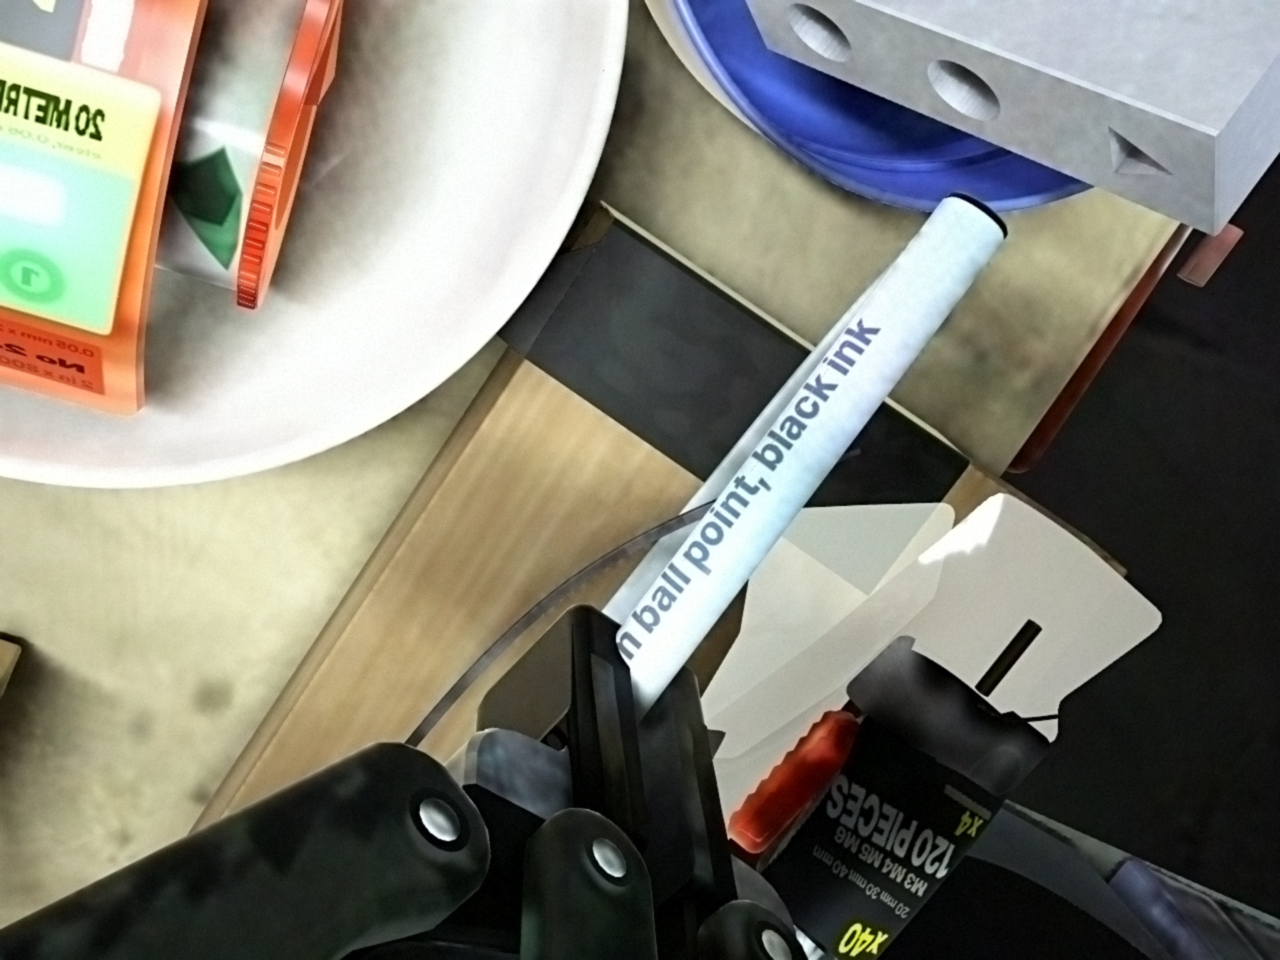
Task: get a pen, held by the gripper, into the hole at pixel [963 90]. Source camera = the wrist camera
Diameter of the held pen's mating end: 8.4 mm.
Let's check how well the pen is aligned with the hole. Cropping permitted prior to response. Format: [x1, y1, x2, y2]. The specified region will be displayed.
[710, 0, 1280, 570]
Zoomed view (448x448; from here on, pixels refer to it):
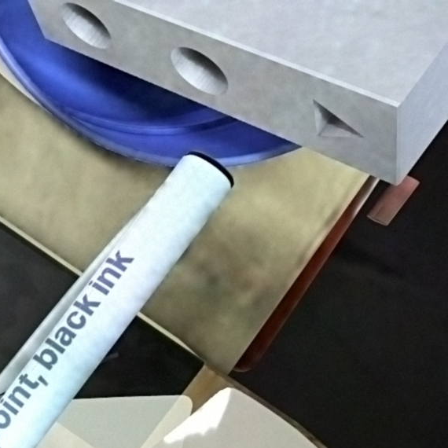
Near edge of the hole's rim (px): x=208, y=57
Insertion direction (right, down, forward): [0.61, -0.79, 0.07]
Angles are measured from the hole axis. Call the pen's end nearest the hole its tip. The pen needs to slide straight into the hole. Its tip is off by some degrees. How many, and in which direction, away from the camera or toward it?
7 degrees, toward the camera.
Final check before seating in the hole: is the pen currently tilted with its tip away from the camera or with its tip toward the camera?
It is tilted with its tip 7° toward the camera.
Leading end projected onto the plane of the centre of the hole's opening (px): x=273, y=85
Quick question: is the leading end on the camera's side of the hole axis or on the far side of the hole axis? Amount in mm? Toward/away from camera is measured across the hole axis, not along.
Camera's side, 10.5 mm
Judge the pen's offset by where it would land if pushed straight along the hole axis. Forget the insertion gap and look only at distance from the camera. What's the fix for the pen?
Move it away from the camera.
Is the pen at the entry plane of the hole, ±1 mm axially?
No
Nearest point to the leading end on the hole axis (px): x=141, y=146
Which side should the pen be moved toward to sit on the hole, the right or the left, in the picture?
left
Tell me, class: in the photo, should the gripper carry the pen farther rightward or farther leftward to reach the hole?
It should carry it farther leftward.
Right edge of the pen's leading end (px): x=235, y=183
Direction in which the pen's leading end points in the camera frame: [0.60, -0.80, -0.05]
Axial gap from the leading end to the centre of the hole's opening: 15.3 mm
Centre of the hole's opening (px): x=199, y=71
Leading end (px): x=212, y=166
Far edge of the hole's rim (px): x=190, y=84
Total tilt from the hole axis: 7°
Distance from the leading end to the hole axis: 14.7 mm
